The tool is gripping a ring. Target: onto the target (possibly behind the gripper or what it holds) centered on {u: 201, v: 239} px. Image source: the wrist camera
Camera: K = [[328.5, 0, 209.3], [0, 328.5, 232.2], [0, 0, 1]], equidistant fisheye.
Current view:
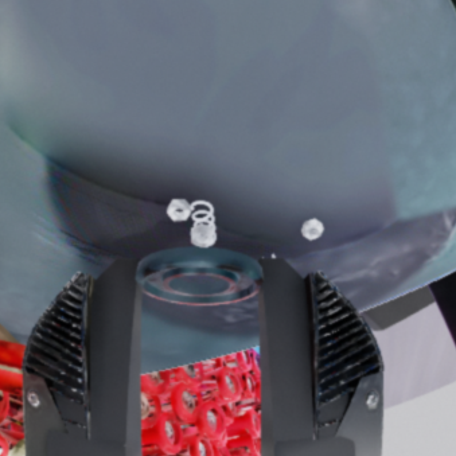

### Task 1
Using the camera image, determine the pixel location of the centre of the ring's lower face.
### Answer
(199, 273)

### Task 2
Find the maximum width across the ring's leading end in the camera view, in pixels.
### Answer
124

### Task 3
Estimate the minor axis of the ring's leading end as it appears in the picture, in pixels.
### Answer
45

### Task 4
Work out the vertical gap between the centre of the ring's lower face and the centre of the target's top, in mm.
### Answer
18

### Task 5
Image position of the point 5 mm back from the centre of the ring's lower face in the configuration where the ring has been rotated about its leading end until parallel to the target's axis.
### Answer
(199, 283)

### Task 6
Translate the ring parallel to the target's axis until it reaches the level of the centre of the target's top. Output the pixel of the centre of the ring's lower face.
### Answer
(200, 240)

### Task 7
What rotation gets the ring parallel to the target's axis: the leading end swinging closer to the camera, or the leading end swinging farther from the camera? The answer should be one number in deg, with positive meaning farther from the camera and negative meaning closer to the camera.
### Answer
+19.4

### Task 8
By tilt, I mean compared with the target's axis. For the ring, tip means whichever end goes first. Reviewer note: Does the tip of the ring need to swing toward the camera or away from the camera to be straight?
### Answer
The tip needs to swing 19.4° away from the camera.

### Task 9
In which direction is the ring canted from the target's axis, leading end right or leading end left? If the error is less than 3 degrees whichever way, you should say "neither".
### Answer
neither
